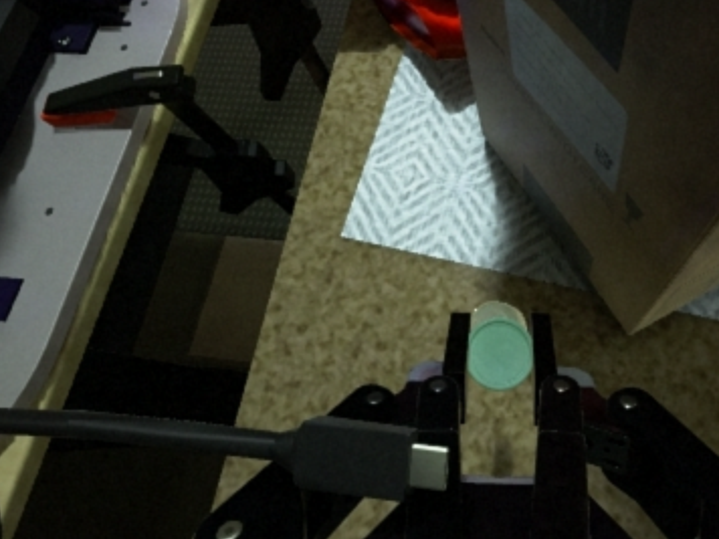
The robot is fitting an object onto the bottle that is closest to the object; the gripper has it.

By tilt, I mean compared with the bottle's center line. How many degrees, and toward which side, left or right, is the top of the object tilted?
4 degrees, right

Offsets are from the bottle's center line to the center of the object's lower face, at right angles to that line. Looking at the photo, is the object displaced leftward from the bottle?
No

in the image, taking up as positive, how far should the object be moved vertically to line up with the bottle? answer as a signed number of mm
+14.0 mm
